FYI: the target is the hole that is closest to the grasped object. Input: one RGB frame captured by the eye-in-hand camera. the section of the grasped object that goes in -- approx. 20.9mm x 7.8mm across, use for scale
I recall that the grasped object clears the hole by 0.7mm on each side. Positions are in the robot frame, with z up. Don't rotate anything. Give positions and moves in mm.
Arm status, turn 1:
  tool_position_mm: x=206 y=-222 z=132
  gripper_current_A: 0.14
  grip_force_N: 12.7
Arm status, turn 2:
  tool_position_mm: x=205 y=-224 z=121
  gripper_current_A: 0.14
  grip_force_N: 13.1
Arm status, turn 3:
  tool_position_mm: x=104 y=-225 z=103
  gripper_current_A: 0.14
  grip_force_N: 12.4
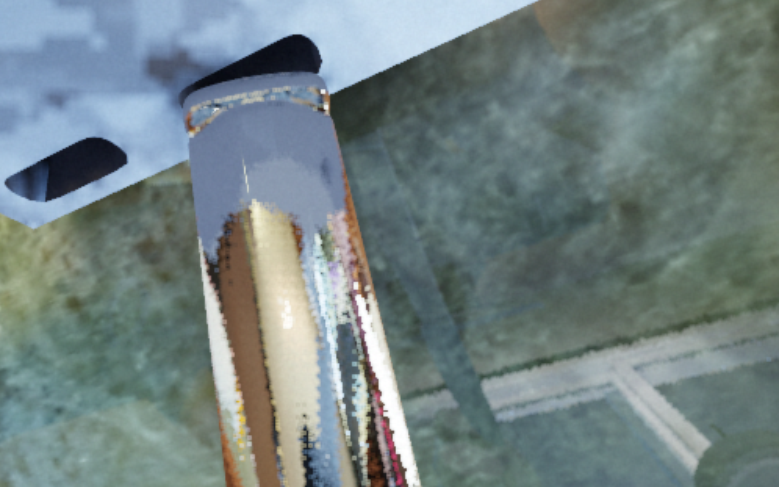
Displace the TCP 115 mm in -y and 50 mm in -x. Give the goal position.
x=54 y=-340 z=103
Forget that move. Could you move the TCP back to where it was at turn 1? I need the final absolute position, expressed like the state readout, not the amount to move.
x=206 y=-222 z=132
